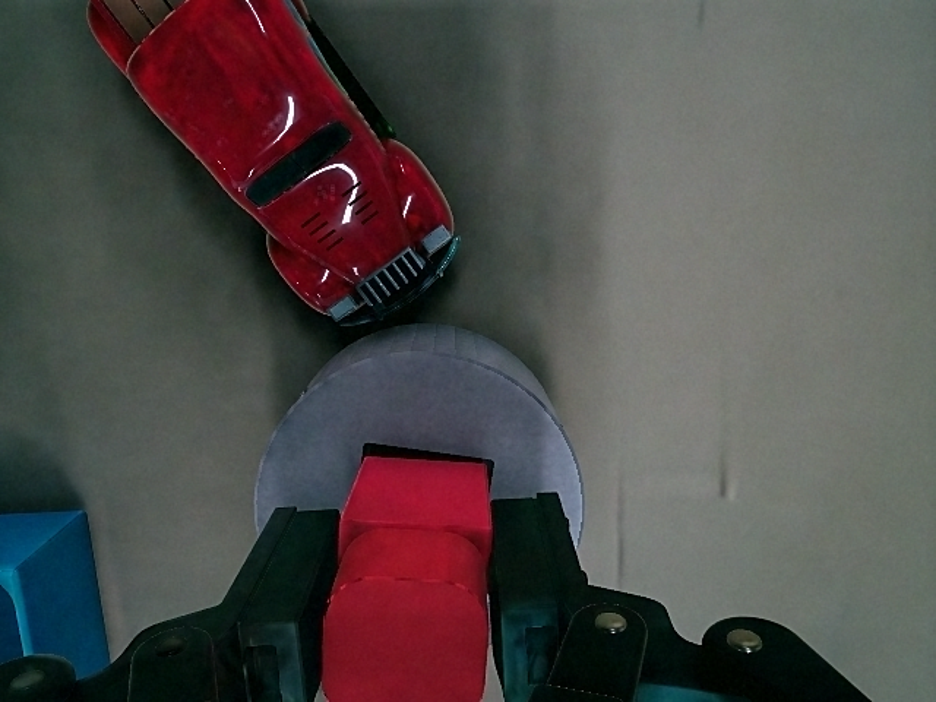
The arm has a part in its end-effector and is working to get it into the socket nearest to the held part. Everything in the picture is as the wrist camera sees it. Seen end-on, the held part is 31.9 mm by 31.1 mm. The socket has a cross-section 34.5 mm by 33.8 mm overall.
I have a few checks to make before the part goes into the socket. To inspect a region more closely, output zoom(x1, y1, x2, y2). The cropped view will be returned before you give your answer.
zoom(260, 322, 640, 702)
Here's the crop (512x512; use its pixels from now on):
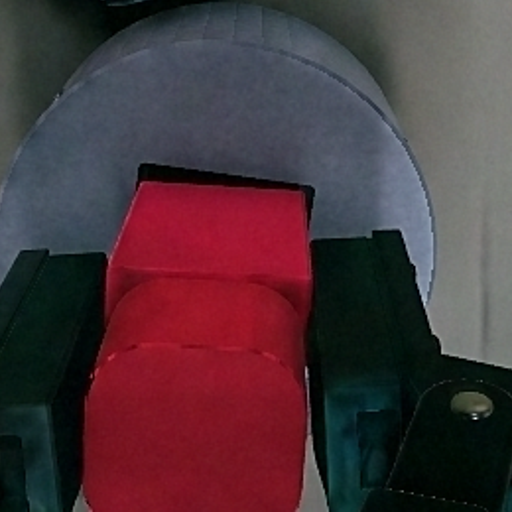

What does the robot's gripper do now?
Twist the part 5° clockwise, as seen from its tail end. Then push it straight in.

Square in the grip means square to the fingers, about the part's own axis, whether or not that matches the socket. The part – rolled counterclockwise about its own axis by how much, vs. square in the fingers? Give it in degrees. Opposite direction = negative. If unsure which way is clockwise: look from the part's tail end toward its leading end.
-7

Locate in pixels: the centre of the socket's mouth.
[215, 258]

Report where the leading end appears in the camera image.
[217, 264]

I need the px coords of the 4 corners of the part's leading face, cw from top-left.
[139, 180], [305, 190], [293, 346], [133, 337]

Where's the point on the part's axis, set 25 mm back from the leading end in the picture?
[209, 327]

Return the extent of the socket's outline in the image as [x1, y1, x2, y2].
[117, 162, 315, 350]

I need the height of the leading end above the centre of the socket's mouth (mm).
2

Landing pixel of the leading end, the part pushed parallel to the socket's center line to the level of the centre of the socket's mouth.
[218, 259]

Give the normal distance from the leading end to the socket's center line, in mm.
1
